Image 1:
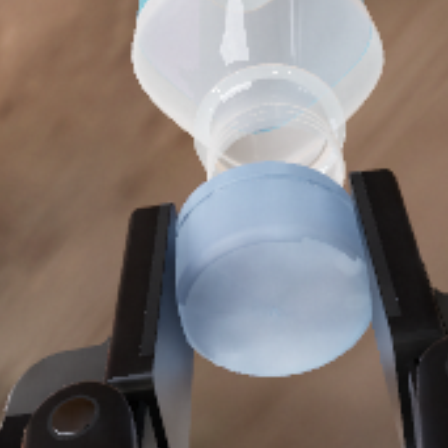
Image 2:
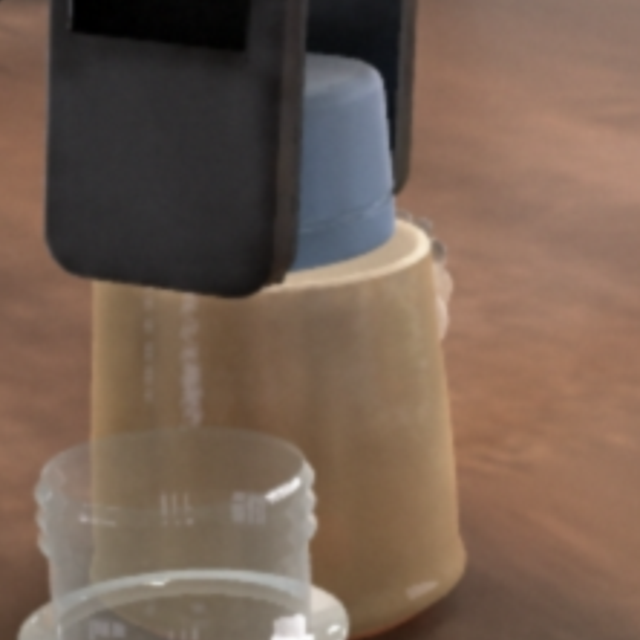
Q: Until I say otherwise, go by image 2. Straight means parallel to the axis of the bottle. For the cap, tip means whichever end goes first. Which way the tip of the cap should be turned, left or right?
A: It should be turned to the left.
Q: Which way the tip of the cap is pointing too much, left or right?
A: It points too much to the right.
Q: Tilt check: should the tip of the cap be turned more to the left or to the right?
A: left
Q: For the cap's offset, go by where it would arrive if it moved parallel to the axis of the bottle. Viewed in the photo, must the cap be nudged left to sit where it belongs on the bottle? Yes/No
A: Yes
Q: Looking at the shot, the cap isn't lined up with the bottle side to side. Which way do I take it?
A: Left
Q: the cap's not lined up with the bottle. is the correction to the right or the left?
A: to the left
